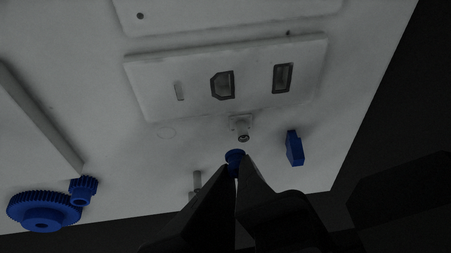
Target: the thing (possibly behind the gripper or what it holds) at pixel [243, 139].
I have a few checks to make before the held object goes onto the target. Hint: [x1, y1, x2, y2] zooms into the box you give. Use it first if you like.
[180, 100, 280, 200]
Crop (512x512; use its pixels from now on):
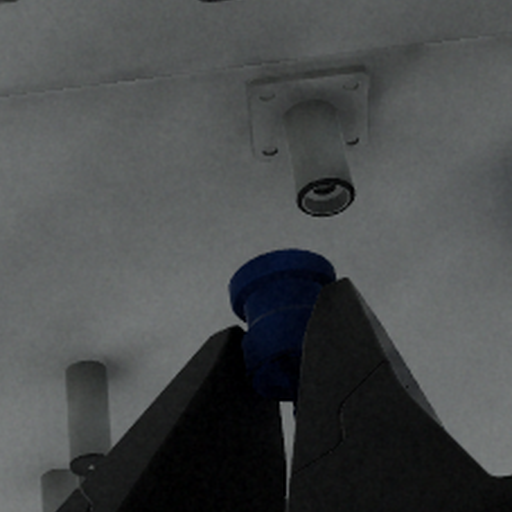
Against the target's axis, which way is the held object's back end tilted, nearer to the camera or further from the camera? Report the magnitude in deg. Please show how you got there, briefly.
If it were straight, the held object would be seen about 55° from end-on
It's seen about 56° from end-on
Its back end leans 56 - 55 = 1° further from the camera, so its leading end points nearer to the camera
=> 1 degree further
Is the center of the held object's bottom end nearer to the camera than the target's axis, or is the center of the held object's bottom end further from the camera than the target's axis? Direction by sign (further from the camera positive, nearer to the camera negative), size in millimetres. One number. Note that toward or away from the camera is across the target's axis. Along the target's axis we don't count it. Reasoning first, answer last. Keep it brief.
Leading end at (281, 278), target at (326, 200)
Gap along the axis ≈ 14.5 mm
Pushed straight on, it lands at (267, 194)
Its miss has a component of 16.2 px nearer to the camera
Scale that way ≈ 4.34 px/mm
Offset = 16.2 / 4.34 = 3.7 mm
=> -3.7
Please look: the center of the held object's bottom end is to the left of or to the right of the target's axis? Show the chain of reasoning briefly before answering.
Leading end at (281, 278), target at (326, 200)
Gap along the axis ≈ 14.5 mm
Pushed straight on, it lands at (267, 194)
Its miss has a component of 57.2 px to the left
Scale that way ≈ 7.12 px/mm
Offset = 57.2 / 7.12 = 8.0 mm
=> Left
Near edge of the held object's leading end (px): (274, 248)
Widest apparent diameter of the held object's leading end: 108 px
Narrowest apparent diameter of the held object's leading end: 60 px
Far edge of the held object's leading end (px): (287, 307)
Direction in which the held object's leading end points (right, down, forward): [-0.14, -0.76, 0.64]
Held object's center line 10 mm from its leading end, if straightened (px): (291, 342)
